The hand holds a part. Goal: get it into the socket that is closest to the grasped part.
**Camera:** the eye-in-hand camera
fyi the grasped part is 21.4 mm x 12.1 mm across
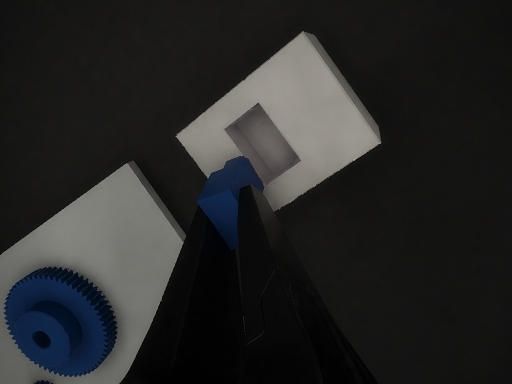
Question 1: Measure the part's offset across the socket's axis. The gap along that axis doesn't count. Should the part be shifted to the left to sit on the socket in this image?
No
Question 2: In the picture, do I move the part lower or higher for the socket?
Move it higher in the picture.
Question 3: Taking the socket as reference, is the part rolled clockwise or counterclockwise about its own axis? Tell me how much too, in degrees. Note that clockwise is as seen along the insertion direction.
Clockwise, 14°
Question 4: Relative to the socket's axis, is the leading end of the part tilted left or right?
Left
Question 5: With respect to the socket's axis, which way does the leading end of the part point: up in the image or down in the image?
Up
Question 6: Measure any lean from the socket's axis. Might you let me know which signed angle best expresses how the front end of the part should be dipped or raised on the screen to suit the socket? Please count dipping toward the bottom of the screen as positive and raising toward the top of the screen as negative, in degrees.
+17°
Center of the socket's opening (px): (262, 144)
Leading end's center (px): (247, 176)
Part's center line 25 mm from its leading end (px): (231, 218)
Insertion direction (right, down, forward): [0.23, -0.29, 0.93]
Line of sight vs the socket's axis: 17°
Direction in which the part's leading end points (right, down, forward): [0.18, -0.56, 0.81]
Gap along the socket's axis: 4.1 mm
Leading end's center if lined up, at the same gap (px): (259, 147)
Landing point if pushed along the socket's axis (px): (249, 173)
